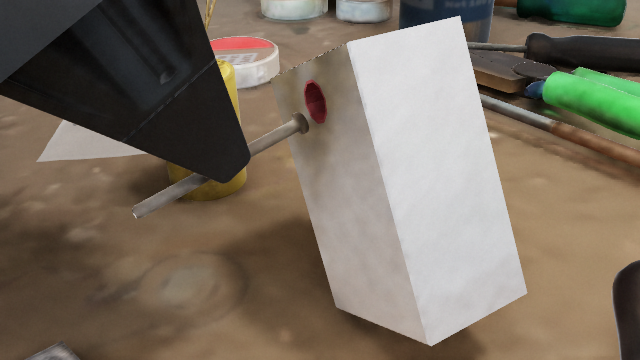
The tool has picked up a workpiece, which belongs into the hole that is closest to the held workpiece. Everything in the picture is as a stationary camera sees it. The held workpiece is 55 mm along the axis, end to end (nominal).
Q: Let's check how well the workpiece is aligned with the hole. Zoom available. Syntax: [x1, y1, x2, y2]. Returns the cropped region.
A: [220, 30, 360, 170]
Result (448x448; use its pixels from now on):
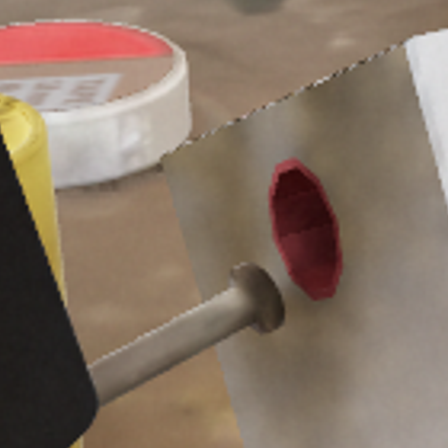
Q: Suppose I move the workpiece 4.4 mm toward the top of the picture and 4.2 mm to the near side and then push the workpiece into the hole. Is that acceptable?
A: No. Tilt the workpiece's tail end 11° toward the top of the picture, pivoting on its leading end. Then make that move, and push it straight in.
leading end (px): (270, 290)
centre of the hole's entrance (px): (304, 230)
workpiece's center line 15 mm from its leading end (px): (136, 363)
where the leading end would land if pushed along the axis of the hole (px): (297, 282)
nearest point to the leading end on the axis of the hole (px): (276, 238)
